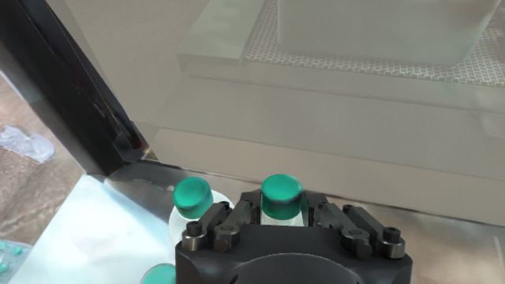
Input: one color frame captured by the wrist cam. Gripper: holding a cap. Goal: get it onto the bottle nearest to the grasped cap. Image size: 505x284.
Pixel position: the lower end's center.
[281, 204]
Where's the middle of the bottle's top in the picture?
[276, 205]
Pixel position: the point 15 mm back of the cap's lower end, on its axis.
[282, 189]
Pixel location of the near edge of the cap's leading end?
[281, 220]
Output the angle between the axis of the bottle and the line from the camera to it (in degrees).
28°
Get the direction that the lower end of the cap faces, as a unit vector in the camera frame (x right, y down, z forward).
[0.01, 0.81, 0.58]
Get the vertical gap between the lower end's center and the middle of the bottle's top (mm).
6.1 mm
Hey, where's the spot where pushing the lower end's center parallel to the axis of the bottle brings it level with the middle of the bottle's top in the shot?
[280, 208]
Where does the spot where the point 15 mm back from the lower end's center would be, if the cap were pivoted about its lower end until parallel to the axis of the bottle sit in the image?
[281, 194]
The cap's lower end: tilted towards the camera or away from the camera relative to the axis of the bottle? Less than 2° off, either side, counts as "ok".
Towards
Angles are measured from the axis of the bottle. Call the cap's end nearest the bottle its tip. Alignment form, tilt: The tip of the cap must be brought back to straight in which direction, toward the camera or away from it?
The tip must be brought back 15° away from the camera.
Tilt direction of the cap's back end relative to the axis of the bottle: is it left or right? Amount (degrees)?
Right, 1°
